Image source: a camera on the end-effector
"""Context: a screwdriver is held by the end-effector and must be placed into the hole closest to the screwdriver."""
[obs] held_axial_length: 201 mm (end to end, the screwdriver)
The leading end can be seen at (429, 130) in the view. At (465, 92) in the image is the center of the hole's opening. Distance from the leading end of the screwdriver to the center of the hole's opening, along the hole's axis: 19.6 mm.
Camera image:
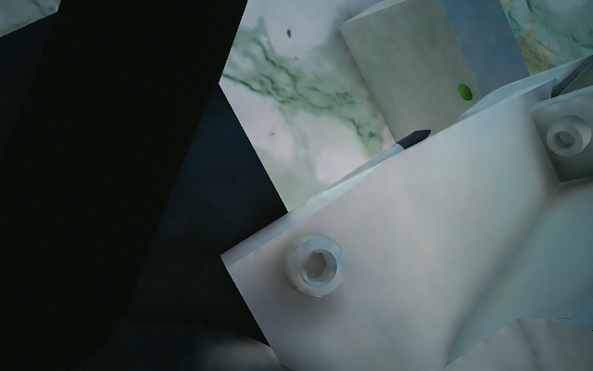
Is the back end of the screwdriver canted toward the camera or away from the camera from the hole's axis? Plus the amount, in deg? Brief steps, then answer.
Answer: If it were straight, the screwdriver would be seen about 61° from end-on
It's seen about 51° from end-on
Its back end leans 61 - 51 = 10° toward the camera, so its leading end points away from the camera
Answer: Toward, 10 degrees
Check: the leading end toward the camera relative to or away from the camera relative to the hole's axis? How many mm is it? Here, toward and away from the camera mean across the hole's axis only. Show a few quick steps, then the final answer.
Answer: Leading end at (429, 130), hole at (465, 92)
Gap along the axis ≈ 19.6 mm
Pushed straight in, it lands at (472, 101)
Its miss has a component of 1.0 px toward the camera
Scale that way ≈ 1.7 px/mm
Offset = 1.0 / 1.7 = 0.6 mm
Answer: Toward, 0.6 mm
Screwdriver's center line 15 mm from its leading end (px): (399, 151)
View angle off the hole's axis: 56 degrees
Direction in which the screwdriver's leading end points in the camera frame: [0.76, -0.48, 0.43]
